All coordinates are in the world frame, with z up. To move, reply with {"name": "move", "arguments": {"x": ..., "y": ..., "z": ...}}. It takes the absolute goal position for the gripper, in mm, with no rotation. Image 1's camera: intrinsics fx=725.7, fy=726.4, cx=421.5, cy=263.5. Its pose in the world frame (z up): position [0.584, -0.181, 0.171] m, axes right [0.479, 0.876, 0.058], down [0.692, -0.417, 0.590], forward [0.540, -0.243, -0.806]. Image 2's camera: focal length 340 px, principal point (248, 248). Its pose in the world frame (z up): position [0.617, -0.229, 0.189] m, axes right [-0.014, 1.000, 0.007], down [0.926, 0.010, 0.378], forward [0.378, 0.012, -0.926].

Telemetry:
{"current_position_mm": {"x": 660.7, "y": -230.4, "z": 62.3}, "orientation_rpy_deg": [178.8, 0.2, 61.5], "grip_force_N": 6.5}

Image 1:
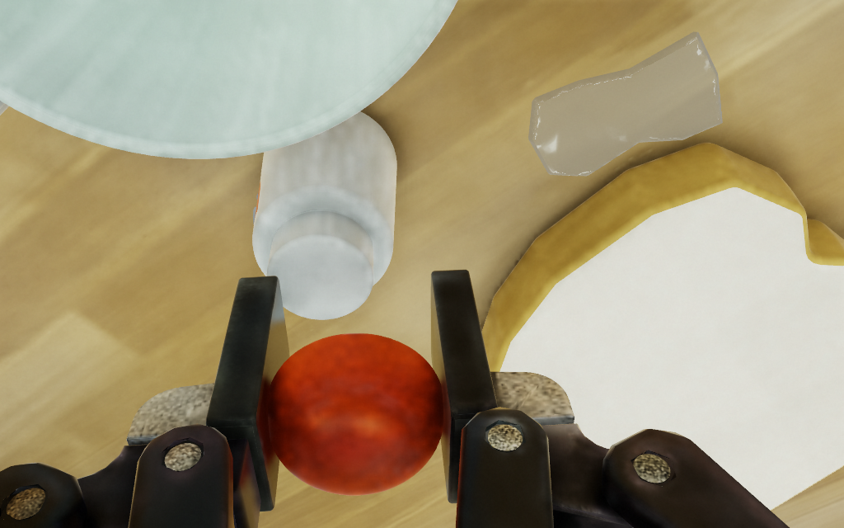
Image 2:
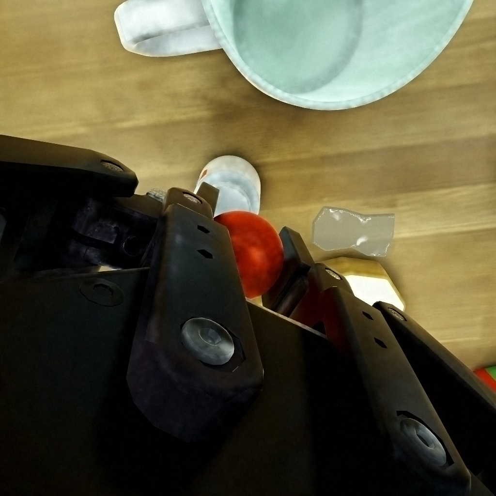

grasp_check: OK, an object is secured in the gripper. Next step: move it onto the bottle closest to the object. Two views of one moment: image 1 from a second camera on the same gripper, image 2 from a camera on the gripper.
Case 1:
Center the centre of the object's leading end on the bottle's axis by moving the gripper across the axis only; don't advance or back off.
{"name": "move", "arguments": {"x": 656.0, "y": -236.9, "z": 62.3}}
